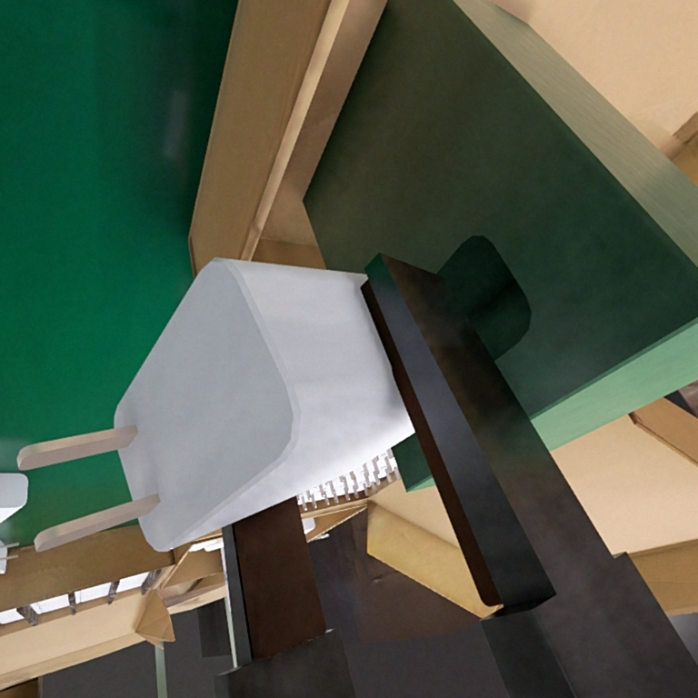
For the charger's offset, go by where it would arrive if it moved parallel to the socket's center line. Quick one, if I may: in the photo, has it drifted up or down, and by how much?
Down, 11.1 mm
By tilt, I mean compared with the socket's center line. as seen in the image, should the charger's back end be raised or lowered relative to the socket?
it should be raised.
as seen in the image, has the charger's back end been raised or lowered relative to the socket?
it's been lowered.
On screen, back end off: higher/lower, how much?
Lower, 3.7°
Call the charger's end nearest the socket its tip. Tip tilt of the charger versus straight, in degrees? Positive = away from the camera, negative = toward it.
+17.9°
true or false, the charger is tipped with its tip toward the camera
false
